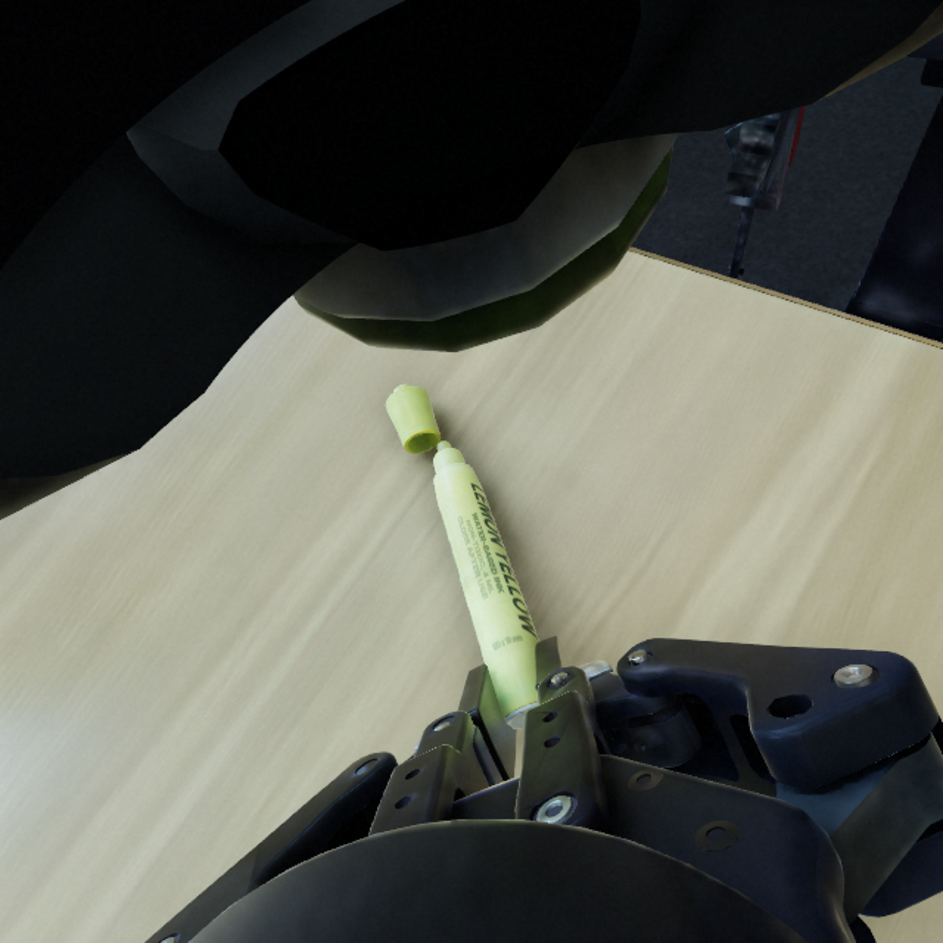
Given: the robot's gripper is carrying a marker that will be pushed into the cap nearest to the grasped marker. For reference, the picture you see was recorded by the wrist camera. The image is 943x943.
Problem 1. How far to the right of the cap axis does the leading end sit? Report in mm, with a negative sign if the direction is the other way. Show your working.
Leading end at (442, 441), cap at (422, 442)
Gap along the axis ≈ 1.4 mm
Pushed straight in, it lands at (441, 439)
Its miss has a component of 18.3 px to the right
Scale that way ≈ 2.47 px/mm
Offset = 18.3 / 2.47 = 7.4 mm
Answer: 7.4
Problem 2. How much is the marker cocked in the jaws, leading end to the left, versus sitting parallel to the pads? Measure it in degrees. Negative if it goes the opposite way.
-1
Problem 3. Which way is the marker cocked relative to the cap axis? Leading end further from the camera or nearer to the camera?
further
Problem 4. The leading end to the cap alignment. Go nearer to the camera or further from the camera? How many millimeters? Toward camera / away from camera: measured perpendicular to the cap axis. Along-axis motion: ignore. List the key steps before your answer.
Leading end at (442, 441), cap at (422, 442)
Gap along the axis ≈ 1.4 mm
Pushed straight in, it lands at (441, 439)
Its miss has a component of 3.3 px further from the camera
Scale that way ≈ 1.3 px/mm
Offset = 3.3 / 1.3 = 2.5 mm
Answer: 2.5 mm nearer
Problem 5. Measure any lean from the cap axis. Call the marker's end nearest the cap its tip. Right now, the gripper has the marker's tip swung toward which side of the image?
Right
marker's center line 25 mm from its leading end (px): (457, 488)
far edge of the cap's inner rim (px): (425, 450)
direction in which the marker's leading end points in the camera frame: [-0.27, -0.74, 0.62]
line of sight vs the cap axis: 58°
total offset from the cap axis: 7.8 mm
